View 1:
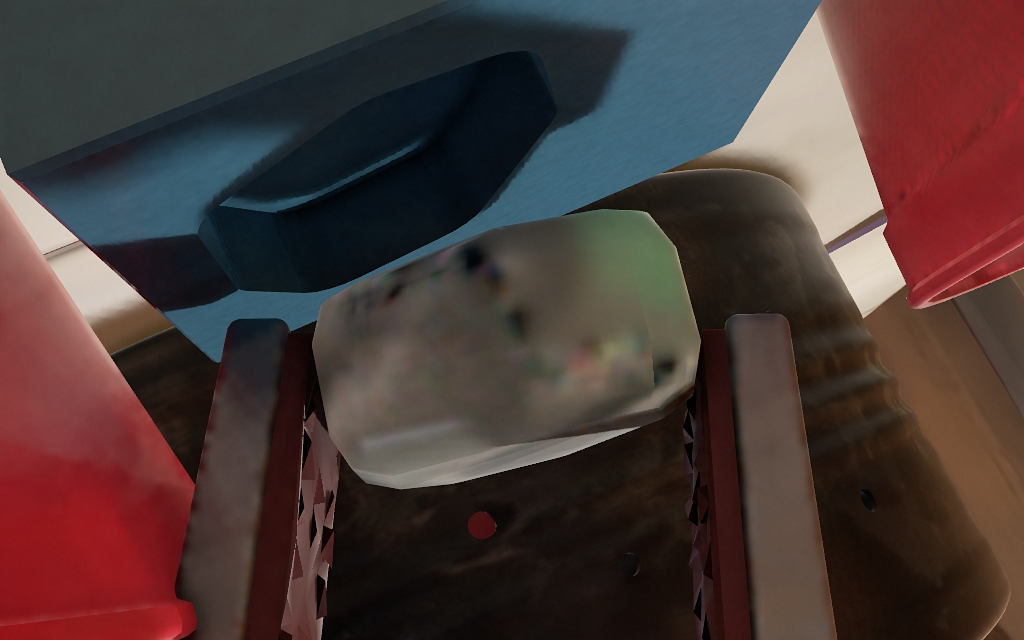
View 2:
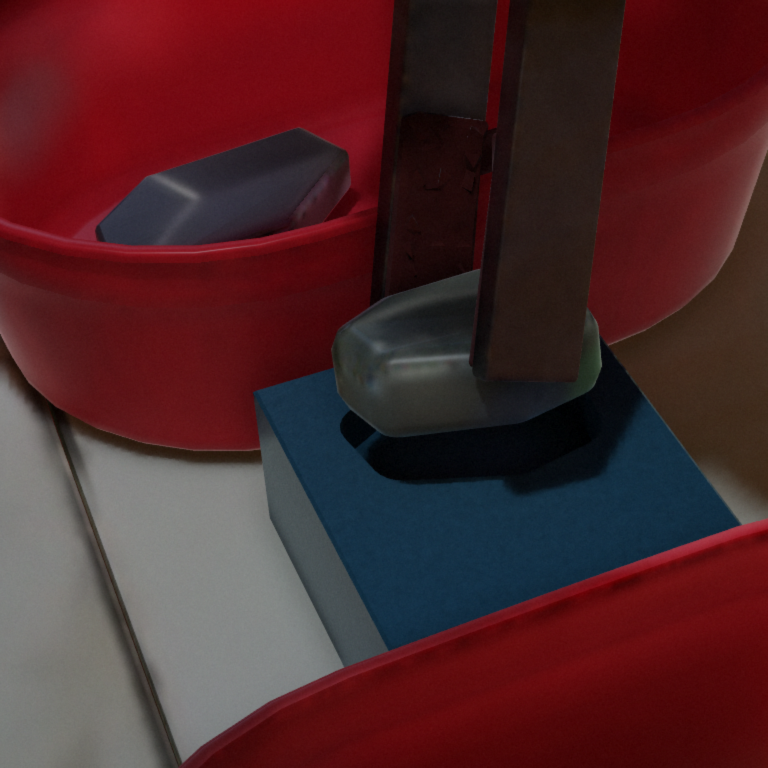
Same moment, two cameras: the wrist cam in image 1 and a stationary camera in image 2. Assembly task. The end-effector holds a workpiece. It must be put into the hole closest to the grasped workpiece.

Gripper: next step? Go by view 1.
Tilt the workpiece's rear end 12° right, pivoting on its leading end. Shift the workpiece 5.1 mm left and 2.2 mm towards the camera. Then guide it straight in.
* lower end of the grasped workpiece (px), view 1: [487, 280]
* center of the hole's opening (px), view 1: [390, 194]
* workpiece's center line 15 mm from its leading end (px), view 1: [523, 432]
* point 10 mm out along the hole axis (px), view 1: [432, 287]
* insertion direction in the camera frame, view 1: [-0.42, -0.89, 0.18]
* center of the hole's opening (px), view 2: [470, 419]
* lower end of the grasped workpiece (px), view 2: [471, 395]
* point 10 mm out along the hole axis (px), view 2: [468, 379]
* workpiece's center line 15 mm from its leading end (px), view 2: [461, 322]
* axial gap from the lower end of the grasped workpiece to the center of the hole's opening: 11.1 mm
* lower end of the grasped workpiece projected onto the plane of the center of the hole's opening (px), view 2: [473, 440]
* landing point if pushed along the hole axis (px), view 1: [441, 179]
